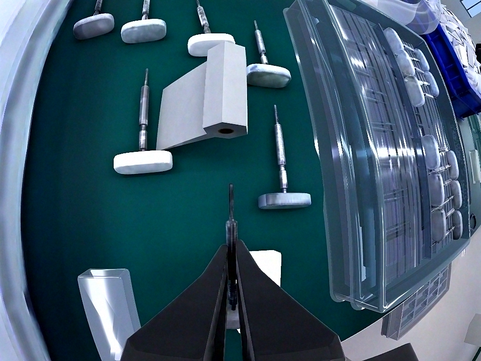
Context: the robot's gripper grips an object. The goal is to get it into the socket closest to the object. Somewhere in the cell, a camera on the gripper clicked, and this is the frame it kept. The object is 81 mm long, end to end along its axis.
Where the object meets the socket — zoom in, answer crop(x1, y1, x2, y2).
crop(160, 100, 310, 250)
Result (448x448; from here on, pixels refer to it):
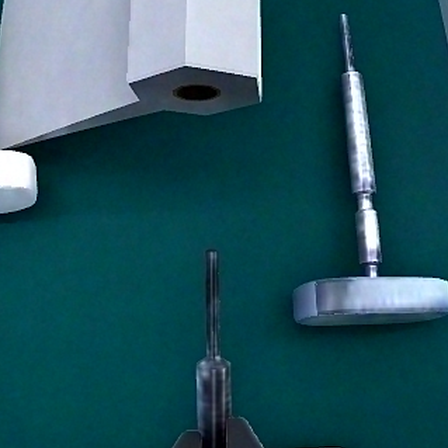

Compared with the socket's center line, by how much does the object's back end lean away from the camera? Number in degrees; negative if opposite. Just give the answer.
13

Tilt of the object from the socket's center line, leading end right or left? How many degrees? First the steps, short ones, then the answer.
Leading end at (211, 248)
30 mm back along its center line: (214, 426)
If it were straight, that would be at (212, 437)
The difference has a component of 2.8 px right
At about 6.13 px/mm, that's 2.8 / 6.13 = 0.5 mm
Its back end leans asin(0.5 / 30) = 1° that way, so its leading end points left
=> Left, 1 degree

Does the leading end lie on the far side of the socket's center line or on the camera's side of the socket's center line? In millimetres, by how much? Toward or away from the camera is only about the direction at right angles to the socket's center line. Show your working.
Leading end at (211, 248), socket at (196, 93)
Gap along the axis ≈ 25.2 mm
Pushed straight in, it lands at (212, 99)
Its miss has a component of 5.9 px away from the camera
Scale that way ≈ 2.09 px/mm
Offset = 5.9 / 2.09 = 2.8 mm
=> Far side, 2.8 mm

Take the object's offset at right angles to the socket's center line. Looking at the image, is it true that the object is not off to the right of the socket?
No

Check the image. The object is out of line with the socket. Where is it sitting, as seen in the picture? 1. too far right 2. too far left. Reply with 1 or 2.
1

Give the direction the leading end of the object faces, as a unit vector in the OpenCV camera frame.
[-0.01, -1.00, -0.10]

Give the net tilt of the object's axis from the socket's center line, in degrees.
13 degrees
